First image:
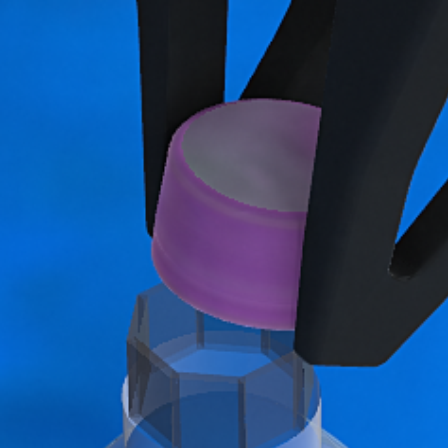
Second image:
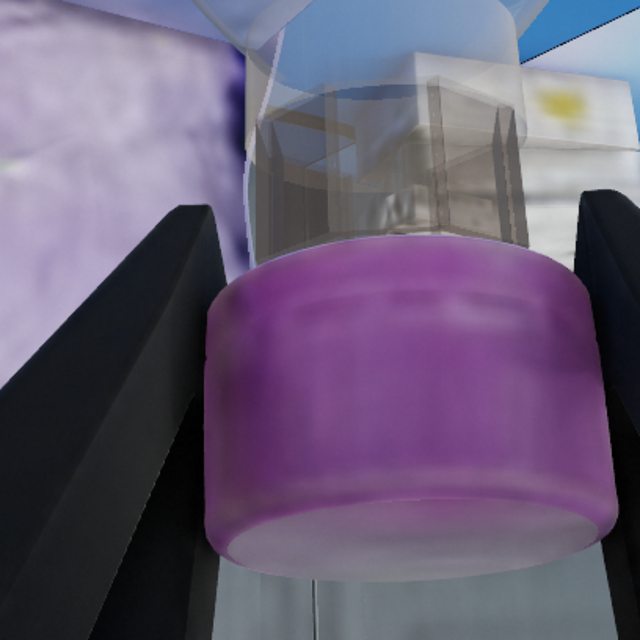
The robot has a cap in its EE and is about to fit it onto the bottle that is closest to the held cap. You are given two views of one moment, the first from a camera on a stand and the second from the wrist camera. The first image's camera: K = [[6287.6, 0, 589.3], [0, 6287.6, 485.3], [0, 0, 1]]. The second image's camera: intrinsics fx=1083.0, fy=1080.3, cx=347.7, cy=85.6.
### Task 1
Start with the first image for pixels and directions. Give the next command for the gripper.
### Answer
Swing the cap's tail end 8 degrees left and 5 degrees to the near side, pivoting on its leading end. Shift the cap 6 mm left and 4 mm to the near side. Then slide it straight on.
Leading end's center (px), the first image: (266, 265)
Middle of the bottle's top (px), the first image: (219, 324)
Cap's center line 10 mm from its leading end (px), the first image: (275, 201)
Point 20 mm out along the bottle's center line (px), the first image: (217, 203)
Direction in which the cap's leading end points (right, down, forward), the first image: [-0.15, 0.80, 0.57]
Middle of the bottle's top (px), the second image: (393, 268)
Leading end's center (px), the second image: (397, 318)
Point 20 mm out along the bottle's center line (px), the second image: (407, 511)
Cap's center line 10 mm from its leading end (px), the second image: (405, 445)
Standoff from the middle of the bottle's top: 6 mm
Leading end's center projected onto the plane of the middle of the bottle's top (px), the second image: (393, 243)
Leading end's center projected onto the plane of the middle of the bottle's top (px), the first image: (267, 301)
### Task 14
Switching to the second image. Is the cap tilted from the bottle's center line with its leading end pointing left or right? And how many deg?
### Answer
0 degrees
